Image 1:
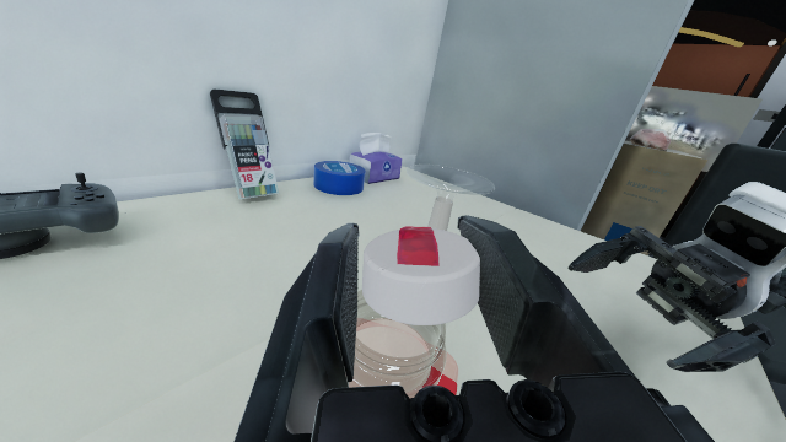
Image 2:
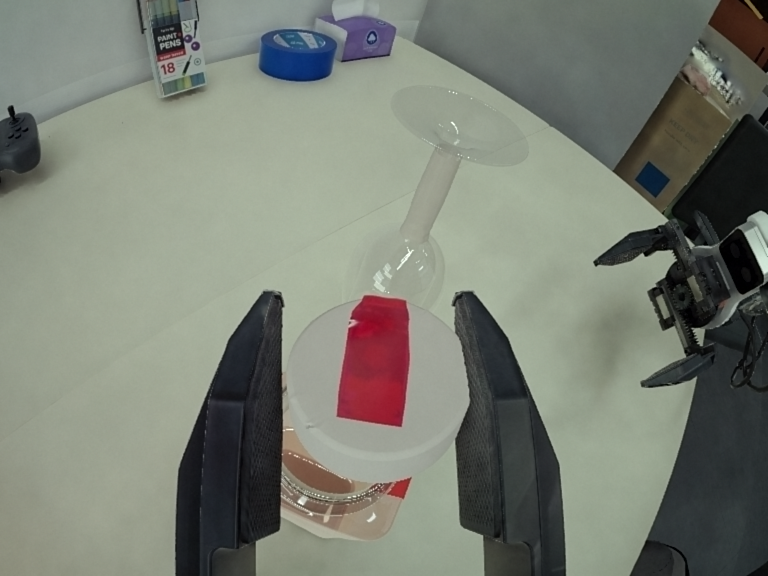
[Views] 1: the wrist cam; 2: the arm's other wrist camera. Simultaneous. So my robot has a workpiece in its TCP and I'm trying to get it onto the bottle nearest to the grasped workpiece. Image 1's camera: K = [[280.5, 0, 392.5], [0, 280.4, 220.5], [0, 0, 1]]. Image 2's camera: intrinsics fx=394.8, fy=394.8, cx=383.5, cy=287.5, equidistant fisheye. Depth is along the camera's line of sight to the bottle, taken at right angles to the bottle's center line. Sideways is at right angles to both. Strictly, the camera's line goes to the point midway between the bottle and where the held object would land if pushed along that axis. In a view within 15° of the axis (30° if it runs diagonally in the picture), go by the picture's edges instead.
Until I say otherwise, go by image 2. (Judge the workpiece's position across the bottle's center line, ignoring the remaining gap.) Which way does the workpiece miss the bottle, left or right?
right
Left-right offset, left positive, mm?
-4 mm
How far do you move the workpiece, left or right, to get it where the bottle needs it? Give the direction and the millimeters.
4 mm left
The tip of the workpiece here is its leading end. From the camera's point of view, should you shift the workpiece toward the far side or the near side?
The near side
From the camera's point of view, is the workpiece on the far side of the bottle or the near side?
The far side
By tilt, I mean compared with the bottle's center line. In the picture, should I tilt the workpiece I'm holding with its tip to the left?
Yes
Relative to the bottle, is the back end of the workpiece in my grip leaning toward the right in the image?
No
